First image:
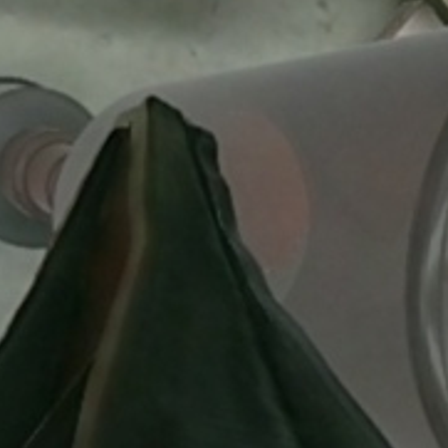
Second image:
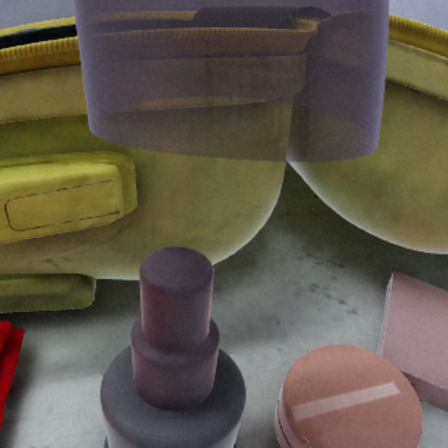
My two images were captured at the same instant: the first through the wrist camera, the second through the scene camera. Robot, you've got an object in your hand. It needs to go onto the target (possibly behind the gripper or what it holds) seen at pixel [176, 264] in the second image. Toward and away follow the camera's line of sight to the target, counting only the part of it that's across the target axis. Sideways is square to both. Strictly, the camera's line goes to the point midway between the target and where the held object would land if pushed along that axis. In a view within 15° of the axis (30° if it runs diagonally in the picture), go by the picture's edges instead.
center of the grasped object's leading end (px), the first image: [189, 219]
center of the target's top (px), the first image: [84, 188]
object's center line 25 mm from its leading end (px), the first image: [256, 230]
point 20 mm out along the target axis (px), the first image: [115, 201]
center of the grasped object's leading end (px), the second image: [233, 118]
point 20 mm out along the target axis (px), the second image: [176, 176]
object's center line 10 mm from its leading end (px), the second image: [233, 62]
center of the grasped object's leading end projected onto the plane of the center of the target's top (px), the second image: [224, 262]
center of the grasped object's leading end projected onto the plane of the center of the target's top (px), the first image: [129, 198]
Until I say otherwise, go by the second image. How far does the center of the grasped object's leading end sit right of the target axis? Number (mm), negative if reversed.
+10.1
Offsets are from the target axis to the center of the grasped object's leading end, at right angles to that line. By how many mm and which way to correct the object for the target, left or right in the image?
10.1 mm left
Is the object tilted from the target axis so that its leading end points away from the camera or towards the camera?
towards
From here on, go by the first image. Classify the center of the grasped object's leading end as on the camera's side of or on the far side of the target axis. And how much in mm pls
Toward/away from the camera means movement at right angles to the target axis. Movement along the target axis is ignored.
10.1 mm to the far side
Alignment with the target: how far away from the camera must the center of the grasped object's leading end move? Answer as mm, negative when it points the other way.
-10.1
